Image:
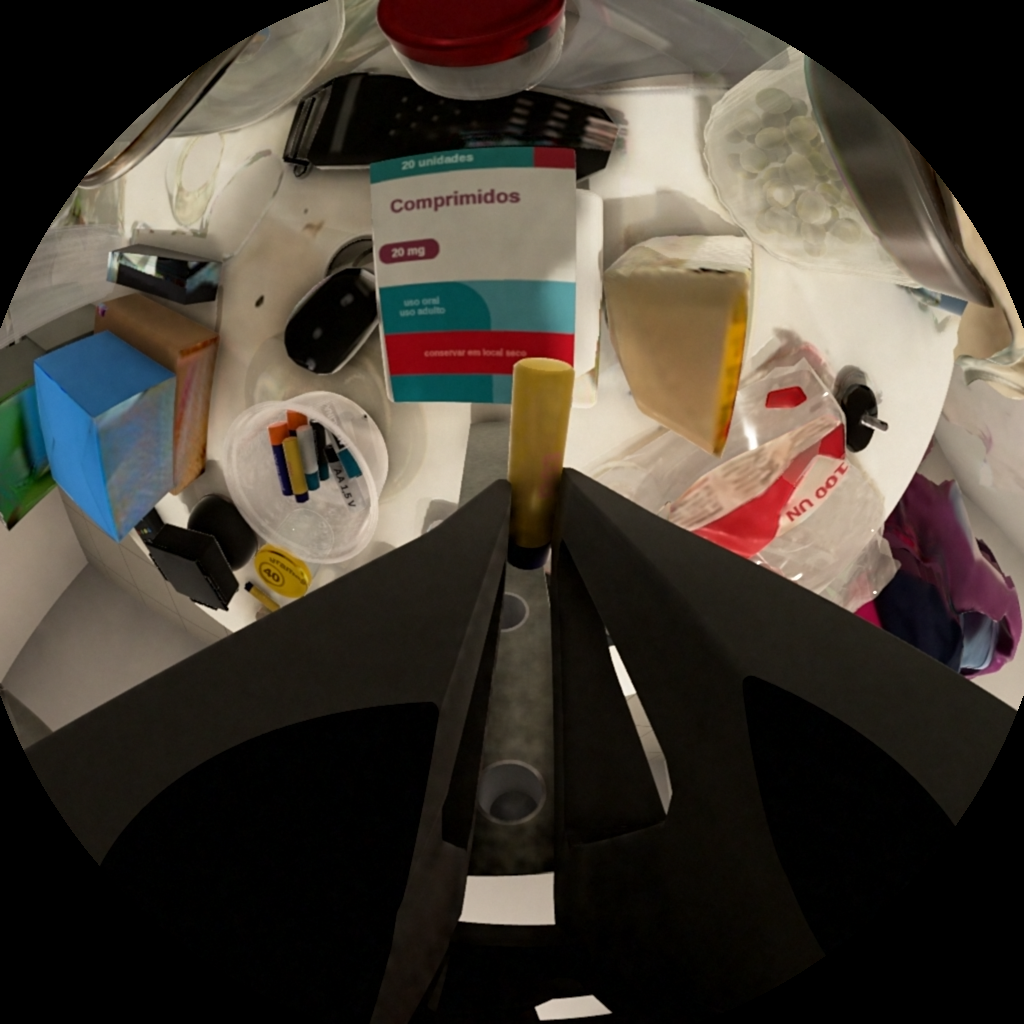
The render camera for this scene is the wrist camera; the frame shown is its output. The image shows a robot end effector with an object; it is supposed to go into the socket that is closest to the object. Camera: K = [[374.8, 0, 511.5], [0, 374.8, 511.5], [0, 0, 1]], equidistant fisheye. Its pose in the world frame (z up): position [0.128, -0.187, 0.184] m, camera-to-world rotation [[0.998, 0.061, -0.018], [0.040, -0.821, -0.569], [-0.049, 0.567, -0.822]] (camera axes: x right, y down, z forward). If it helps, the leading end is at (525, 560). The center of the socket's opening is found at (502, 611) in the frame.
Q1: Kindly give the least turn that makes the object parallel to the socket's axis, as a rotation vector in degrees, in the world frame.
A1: [-2, 0, 5]
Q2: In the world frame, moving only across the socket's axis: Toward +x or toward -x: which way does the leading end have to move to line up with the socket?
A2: -x
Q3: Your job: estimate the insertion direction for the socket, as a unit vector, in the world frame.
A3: [0.08, -1.00, 0.00]
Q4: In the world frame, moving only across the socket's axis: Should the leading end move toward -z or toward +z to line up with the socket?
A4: -z
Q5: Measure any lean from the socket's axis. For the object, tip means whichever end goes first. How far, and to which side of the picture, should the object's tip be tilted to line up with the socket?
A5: 5° to the right
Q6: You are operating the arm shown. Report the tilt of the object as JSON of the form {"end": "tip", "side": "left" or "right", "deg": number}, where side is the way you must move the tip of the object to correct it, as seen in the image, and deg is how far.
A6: {"end": "tip", "side": "right", "deg": 5}
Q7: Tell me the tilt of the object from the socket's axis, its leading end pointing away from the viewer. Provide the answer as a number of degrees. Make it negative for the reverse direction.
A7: 2
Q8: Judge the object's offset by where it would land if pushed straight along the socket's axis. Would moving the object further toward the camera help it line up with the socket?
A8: No
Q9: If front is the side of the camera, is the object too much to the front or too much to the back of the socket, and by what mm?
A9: Too much to the front, 1.4 mm.
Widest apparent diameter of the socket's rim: 47 px
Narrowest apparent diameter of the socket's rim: 35 px
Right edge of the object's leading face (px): (546, 560)
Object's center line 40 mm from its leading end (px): (544, 375)
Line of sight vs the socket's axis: 41 deg
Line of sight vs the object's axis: 46 deg
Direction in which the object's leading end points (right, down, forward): [-0.05, 0.80, 0.60]
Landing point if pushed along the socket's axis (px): (526, 614)
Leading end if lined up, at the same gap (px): (497, 557)
